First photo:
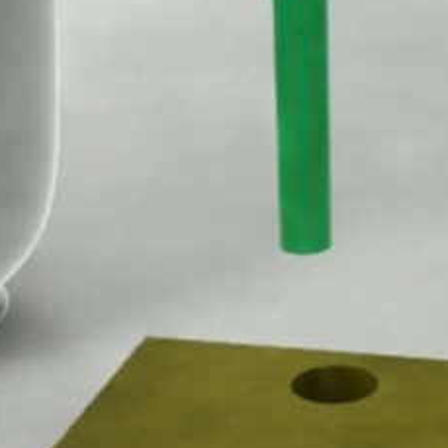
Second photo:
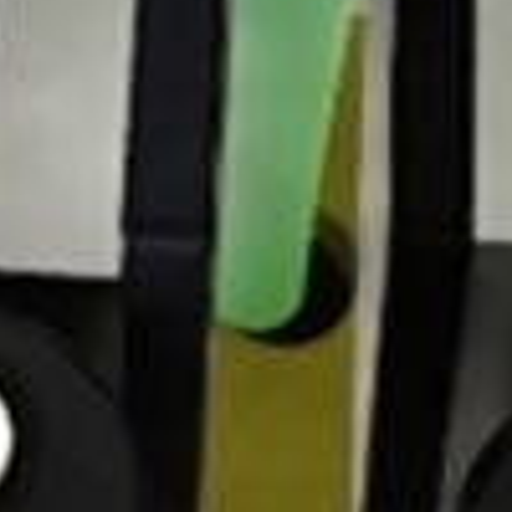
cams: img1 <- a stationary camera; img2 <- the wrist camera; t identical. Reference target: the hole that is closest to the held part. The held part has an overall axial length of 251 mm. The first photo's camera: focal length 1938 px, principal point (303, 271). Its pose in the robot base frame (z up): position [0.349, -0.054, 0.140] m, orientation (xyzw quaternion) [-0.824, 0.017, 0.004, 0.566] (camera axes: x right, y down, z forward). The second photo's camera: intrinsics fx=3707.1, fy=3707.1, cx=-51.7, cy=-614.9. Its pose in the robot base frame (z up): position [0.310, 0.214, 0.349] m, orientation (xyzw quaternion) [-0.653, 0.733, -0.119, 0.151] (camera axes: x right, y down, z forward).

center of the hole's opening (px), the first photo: (334, 384)
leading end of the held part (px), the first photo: (305, 244)
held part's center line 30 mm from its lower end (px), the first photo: (300, 38)
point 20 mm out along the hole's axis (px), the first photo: (331, 254)
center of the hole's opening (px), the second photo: (281, 270)
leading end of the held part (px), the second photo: (253, 282)
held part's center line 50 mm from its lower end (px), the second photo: (268, 173)
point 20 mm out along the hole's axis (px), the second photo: (286, 233)
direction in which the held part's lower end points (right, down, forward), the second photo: [0.06, 0.37, 0.93]
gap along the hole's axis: 20 mm
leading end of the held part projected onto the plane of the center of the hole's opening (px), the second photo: (250, 317)
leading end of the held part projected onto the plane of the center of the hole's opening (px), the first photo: (309, 376)

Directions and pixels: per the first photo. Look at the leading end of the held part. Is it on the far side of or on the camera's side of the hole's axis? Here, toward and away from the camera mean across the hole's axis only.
far side

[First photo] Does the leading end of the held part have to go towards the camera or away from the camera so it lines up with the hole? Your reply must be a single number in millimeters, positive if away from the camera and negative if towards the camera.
-3

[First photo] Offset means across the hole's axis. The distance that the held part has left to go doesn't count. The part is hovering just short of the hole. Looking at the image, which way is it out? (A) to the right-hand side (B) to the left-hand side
B

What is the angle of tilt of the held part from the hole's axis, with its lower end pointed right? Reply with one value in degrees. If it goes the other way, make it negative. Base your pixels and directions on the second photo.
-1

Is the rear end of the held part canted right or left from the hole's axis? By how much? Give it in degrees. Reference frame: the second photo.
right, 1 deg
